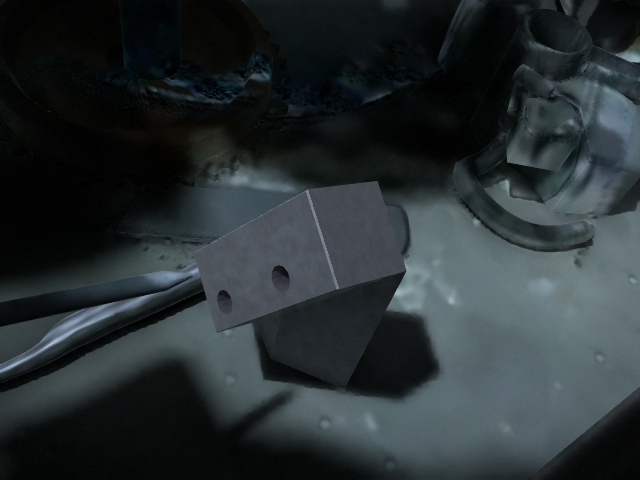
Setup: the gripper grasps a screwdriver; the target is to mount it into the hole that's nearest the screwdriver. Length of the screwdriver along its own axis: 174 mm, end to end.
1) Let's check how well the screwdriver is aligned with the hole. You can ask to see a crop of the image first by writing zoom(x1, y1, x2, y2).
zoom(30, 90, 300, 360)
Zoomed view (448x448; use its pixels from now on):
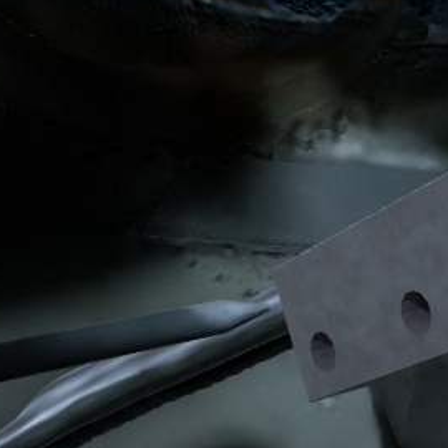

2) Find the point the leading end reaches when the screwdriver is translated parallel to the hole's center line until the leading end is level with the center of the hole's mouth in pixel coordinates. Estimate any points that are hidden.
(402, 279)

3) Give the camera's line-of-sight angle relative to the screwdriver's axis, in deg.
58.4

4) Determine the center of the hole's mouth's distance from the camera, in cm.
19.0 cm

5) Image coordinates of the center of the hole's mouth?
(415, 313)

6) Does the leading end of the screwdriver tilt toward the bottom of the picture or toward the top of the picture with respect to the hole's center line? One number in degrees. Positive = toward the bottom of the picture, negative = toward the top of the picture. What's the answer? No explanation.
0.0

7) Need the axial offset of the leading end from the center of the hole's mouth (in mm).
27.3

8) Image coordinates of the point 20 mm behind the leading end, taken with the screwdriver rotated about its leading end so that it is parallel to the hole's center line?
(149, 331)

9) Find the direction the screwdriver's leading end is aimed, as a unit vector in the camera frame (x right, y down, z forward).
[0.72, -0.14, 0.68]

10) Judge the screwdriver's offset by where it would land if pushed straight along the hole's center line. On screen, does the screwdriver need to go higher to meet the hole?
No

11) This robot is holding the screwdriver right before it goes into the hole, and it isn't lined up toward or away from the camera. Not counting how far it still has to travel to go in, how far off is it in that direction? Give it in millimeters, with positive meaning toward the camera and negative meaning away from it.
-1.7 mm

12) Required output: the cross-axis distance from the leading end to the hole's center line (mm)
6.5

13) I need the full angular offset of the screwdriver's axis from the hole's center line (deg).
0.0
